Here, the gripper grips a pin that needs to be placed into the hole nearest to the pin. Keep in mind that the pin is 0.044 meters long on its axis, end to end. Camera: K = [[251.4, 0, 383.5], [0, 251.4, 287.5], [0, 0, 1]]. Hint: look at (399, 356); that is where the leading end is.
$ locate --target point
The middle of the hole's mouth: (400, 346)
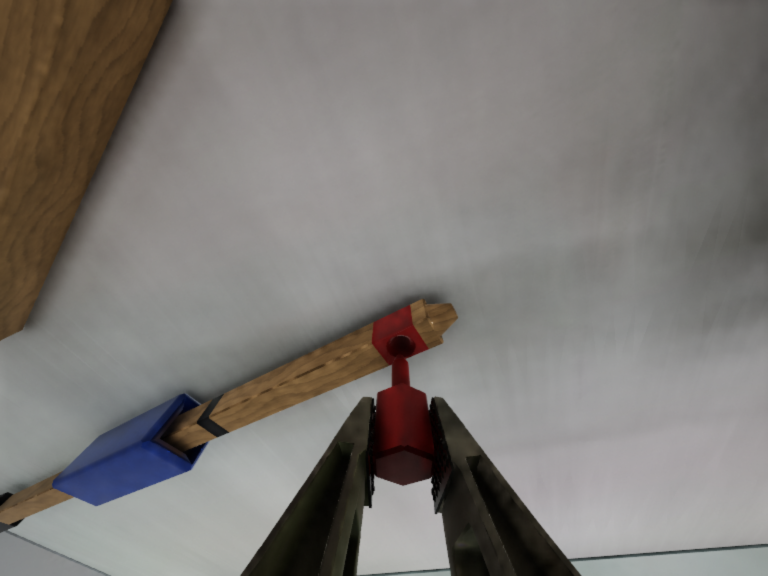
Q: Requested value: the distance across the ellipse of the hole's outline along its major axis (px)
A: 27 px

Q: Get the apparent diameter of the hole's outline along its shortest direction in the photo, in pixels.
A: 20 px

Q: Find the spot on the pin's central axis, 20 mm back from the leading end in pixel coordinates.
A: (401, 395)

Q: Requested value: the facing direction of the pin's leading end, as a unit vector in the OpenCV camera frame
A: [0.03, -0.46, 0.89]

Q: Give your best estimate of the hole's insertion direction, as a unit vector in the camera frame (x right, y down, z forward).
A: [0.02, -0.48, 0.88]

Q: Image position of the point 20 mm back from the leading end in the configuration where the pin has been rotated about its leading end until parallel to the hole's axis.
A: (401, 396)

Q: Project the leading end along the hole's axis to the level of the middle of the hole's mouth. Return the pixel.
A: (399, 352)

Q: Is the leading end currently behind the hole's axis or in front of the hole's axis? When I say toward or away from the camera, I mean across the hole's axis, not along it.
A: behind

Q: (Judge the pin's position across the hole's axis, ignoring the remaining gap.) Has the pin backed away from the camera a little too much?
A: Yes

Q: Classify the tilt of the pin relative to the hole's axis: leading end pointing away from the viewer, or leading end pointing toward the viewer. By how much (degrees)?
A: away, 1°

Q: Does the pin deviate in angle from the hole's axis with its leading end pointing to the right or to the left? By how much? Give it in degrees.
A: right, 1°
